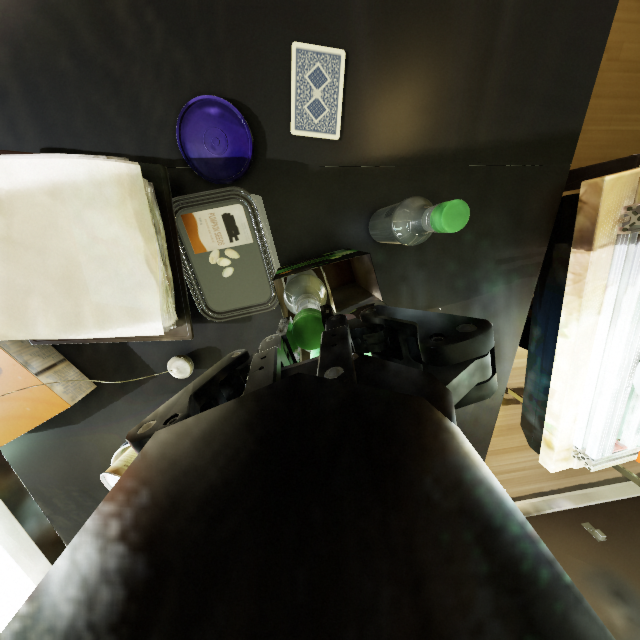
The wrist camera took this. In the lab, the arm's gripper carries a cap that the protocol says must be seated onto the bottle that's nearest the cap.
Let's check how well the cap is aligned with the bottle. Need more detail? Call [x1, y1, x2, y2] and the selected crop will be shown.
[260, 250, 360, 350]
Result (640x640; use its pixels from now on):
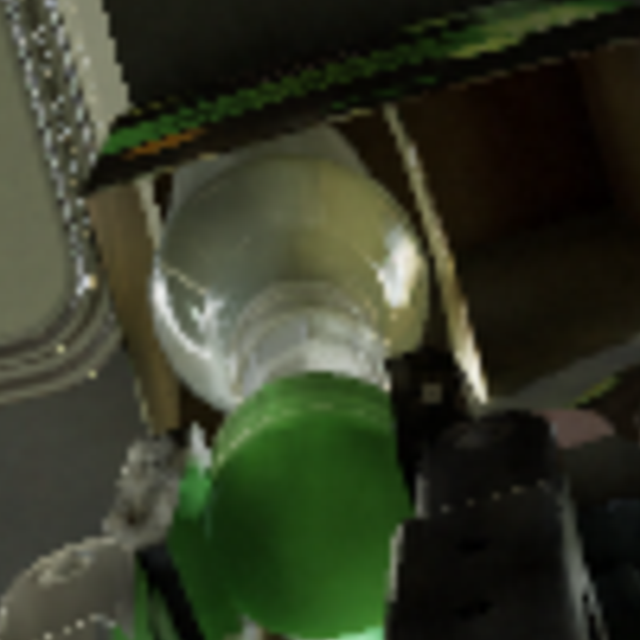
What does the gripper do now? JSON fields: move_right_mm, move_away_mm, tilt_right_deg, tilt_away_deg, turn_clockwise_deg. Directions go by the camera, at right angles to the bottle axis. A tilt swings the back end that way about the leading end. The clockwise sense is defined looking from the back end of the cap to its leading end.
{"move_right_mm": 1.3, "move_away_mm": 4.7, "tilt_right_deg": 3, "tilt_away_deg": 0, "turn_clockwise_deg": 0}
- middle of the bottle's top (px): (316, 409)
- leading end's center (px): (320, 474)
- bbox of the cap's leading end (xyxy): [210, 370, 429, 573]
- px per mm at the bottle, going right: 7.2
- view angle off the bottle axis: 19 degrees
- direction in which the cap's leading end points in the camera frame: [-0.06, -0.35, 0.94]
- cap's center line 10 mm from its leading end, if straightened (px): (326, 507)
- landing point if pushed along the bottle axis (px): (300, 380)
